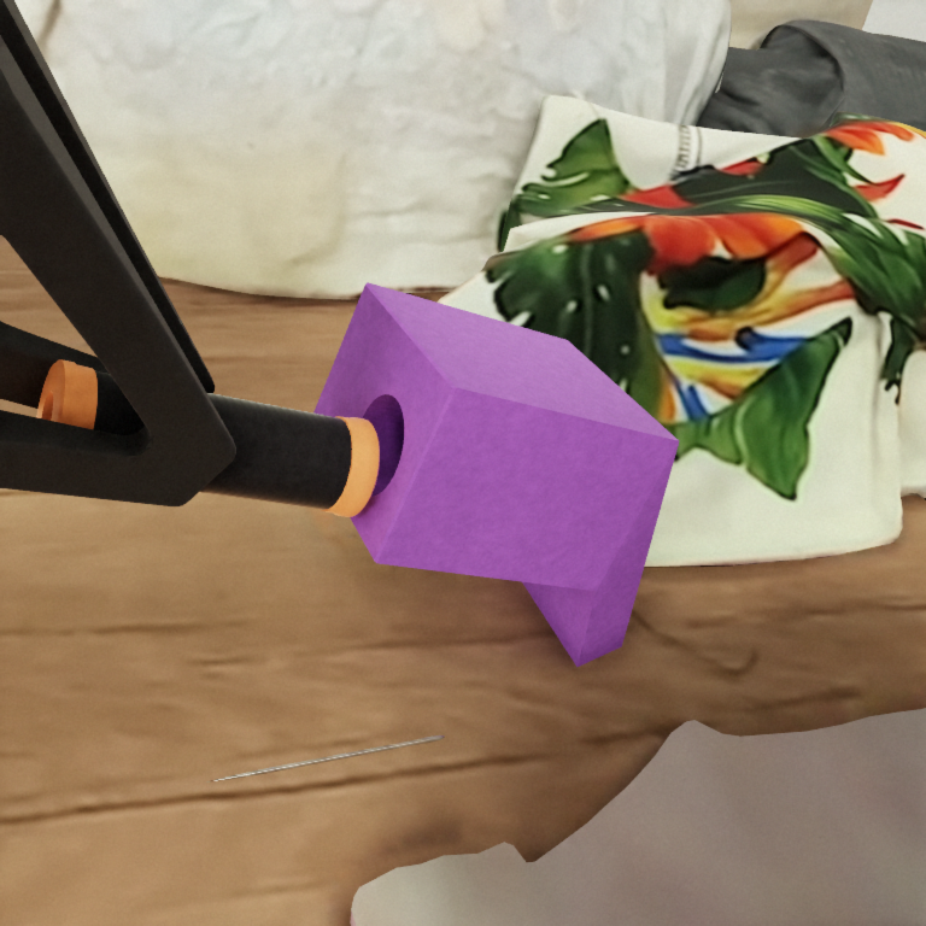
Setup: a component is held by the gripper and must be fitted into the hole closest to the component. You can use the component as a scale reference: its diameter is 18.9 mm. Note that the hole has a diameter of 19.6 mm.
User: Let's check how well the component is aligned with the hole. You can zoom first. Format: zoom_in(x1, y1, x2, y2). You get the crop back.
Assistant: zoom_in(0, 190, 540, 730)
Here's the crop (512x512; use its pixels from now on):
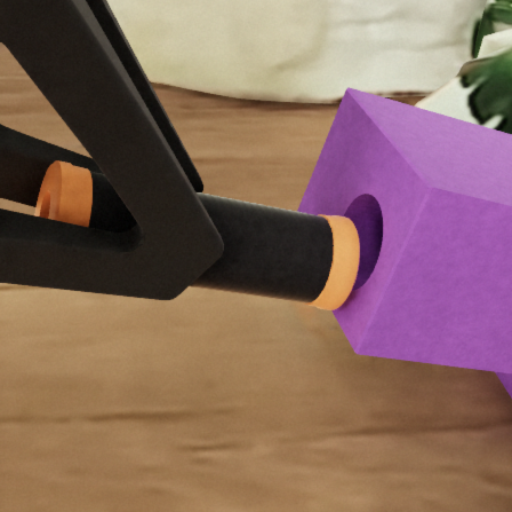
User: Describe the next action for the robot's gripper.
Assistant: Shift the component 5.0 mm up in the image and 3.1 mm towards the camera. Then push it straight in.
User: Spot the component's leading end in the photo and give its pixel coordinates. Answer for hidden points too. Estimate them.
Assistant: [338, 263]
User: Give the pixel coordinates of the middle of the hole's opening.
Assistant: [358, 241]
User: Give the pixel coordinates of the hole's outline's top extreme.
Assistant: [367, 193]
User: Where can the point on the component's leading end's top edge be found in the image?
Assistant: [347, 217]
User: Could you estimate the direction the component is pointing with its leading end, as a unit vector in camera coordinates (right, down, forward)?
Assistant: [0.84, 0.15, 0.53]
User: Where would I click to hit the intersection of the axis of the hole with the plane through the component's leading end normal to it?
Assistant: [350, 240]
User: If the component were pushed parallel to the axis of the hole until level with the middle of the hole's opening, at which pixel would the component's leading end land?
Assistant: [346, 265]
